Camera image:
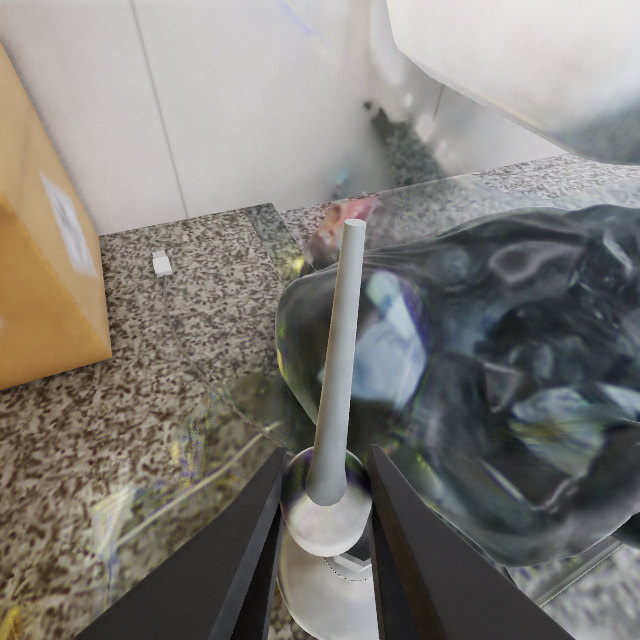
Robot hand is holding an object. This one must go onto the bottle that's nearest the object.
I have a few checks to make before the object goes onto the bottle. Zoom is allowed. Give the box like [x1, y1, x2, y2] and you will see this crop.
[180, 370, 410, 600]
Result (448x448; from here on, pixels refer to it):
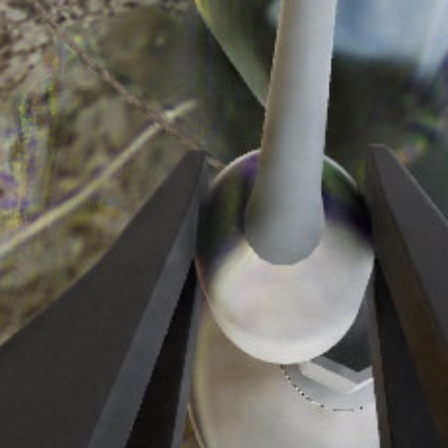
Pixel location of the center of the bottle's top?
x=353, y=308
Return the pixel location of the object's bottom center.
x=284, y=269
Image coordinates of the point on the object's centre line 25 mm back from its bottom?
x=284, y=218
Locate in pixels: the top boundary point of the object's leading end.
x=283, y=187
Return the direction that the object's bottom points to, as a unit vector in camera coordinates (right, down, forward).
[0.01, 0.66, 0.75]
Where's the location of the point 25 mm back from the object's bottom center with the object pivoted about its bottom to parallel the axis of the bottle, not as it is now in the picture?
x=297, y=221
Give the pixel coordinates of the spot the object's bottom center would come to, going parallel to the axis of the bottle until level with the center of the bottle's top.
x=282, y=276
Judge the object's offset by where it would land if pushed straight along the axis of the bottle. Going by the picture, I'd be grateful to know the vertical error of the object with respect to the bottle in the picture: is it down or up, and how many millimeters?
Up, 4.5 mm
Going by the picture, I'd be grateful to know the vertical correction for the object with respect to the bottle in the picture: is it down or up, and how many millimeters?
Down, 4.5 mm
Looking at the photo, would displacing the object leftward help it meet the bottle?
No
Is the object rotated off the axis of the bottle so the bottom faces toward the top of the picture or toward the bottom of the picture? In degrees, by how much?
Down, 1 degree
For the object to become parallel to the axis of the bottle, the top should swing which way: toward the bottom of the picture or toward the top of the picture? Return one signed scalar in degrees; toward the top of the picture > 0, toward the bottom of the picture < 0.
-1
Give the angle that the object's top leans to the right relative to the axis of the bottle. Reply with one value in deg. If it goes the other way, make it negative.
-4
